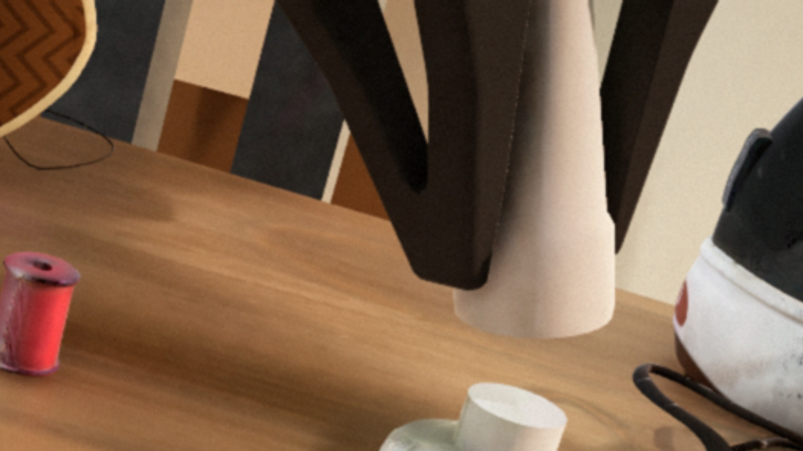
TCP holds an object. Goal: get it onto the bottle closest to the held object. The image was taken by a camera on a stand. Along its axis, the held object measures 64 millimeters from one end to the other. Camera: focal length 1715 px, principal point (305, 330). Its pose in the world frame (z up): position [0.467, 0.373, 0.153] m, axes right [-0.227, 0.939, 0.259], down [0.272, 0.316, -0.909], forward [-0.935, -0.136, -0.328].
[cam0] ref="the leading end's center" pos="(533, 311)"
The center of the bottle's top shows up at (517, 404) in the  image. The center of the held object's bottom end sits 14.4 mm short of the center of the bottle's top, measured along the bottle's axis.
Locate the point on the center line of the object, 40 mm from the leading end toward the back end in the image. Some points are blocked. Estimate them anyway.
(544, 48)

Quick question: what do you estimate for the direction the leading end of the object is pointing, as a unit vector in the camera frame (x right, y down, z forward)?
[0.00, 0.94, 0.34]

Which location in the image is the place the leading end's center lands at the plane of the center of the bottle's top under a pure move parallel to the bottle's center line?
(504, 397)

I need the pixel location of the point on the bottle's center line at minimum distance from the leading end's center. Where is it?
(545, 319)

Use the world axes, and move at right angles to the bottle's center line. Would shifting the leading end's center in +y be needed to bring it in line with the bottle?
Yes

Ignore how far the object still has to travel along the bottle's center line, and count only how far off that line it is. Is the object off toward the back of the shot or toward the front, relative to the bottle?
Toward the back

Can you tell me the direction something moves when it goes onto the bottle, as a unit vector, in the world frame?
[0.00, 0.00, -1.00]

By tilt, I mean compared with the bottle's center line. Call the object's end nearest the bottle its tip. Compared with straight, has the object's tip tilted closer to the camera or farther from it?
Farther from the camera.

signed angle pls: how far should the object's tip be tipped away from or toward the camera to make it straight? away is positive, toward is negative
-4°

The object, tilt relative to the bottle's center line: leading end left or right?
Right

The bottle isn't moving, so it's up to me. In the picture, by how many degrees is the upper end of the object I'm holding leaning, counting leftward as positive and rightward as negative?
15°
